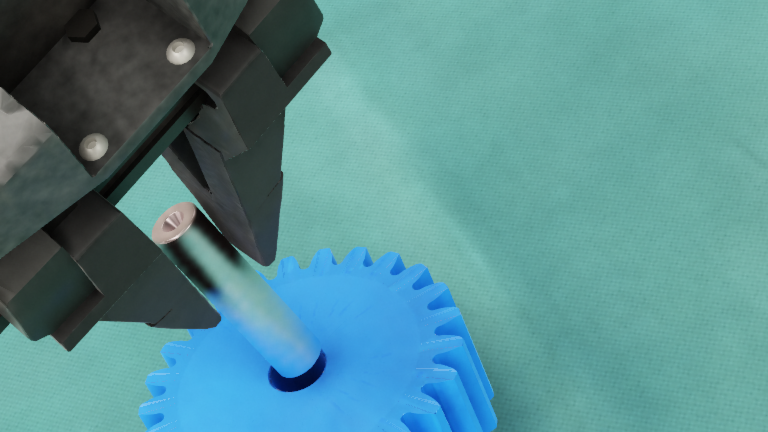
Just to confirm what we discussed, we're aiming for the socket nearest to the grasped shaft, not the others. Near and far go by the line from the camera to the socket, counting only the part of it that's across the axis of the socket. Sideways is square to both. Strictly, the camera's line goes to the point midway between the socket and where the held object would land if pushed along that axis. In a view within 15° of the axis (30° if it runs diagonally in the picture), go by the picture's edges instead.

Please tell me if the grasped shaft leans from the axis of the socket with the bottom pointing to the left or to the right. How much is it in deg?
12.7° right
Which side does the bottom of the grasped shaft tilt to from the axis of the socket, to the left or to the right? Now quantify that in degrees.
12.7° right
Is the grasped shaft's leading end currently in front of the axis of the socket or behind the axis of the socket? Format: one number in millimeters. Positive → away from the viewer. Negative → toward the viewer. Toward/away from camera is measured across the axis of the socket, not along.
-3
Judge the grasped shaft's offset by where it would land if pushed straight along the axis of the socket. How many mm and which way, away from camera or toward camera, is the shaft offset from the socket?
3 mm toward the camera.
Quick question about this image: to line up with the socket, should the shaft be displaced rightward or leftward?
It should be displaced leftward.
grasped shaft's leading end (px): (300, 357)
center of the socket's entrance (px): (297, 368)
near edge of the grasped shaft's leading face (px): (307, 372)
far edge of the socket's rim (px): (288, 350)
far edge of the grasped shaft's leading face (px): (293, 343)
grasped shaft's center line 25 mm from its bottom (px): (238, 292)
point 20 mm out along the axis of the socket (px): (267, 310)
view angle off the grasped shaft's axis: 53.6°
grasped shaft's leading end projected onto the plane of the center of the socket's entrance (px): (307, 371)
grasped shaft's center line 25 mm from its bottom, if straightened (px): (262, 283)
